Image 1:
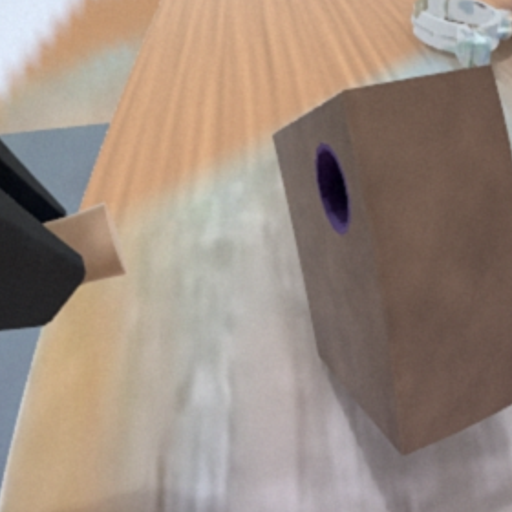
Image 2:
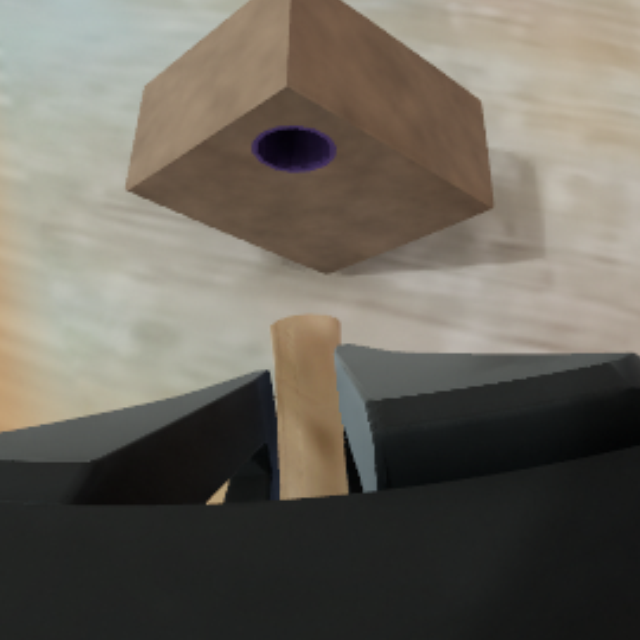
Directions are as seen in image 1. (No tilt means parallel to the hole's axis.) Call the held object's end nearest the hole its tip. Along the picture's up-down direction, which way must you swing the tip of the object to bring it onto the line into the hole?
Downward

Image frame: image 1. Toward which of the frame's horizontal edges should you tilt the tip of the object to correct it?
Toward the bottom edge

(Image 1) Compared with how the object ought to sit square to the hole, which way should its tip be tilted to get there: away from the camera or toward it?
Toward it

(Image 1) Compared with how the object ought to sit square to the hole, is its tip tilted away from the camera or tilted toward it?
Away from the camera

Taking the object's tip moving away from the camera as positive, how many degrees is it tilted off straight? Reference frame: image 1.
4°

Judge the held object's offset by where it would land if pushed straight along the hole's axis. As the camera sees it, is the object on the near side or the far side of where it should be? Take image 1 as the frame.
the near side

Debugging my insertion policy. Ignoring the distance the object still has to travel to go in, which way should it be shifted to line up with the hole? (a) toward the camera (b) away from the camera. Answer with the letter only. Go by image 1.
b
